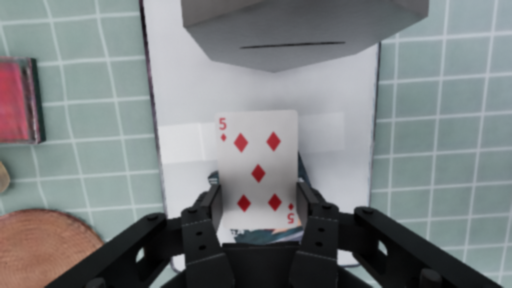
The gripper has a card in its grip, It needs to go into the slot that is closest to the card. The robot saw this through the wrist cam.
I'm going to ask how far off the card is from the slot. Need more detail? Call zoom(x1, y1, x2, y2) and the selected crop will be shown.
zoom(140, 18, 410, 288)
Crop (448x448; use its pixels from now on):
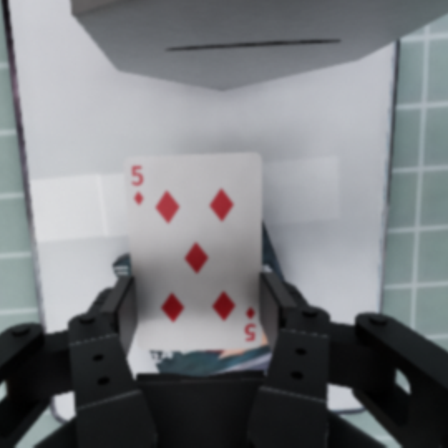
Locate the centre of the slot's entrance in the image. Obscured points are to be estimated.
(253, 44)
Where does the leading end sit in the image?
(192, 154)
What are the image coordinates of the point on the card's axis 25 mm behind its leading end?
(194, 215)
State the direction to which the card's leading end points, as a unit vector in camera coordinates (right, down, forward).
[-0.03, -0.98, -0.18]
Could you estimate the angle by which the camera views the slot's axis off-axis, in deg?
75
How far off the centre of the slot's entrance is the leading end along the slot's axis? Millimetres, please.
34.6 mm
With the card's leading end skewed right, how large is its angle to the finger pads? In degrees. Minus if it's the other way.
0
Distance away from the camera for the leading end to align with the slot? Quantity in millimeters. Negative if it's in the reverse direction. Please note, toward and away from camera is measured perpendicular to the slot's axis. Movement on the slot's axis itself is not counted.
-17.0
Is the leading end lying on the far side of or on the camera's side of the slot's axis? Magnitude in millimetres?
17.0 mm to the far side
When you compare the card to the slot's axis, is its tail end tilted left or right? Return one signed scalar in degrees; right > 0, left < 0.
-1
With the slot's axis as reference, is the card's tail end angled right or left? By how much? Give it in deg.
1 degree left
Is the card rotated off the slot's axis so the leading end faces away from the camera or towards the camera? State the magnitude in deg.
1 degree towards
